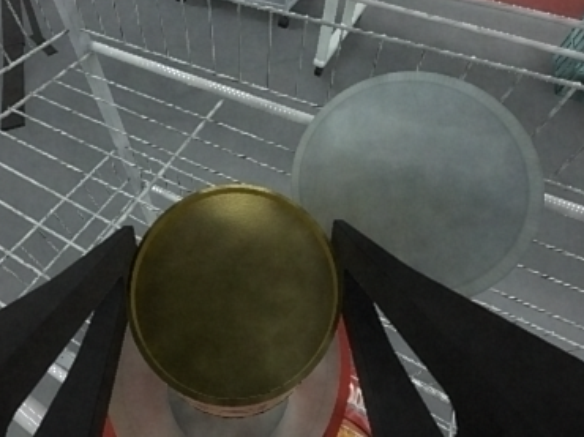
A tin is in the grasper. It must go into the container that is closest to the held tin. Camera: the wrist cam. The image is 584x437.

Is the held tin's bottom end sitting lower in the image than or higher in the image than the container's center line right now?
higher
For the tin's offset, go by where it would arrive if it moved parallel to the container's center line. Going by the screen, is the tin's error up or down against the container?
The error is up on the screen.
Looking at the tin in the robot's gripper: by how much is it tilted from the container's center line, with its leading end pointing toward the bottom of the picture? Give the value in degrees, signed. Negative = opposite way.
0
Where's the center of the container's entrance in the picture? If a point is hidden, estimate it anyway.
[224, 339]
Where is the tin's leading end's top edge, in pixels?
[237, 235]
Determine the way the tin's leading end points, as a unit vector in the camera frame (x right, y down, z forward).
[-0.02, 0.67, 0.75]
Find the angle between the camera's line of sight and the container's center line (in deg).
13°
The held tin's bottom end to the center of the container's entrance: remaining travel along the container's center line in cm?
Hard to tell when looking along the axis: about 0 to 1.6 cm. A look from the side would settle it.
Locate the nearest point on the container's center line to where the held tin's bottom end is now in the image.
[223, 334]
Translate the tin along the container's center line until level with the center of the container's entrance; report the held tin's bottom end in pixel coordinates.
[236, 318]
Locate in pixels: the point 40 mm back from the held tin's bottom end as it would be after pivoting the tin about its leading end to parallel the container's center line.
[232, 272]
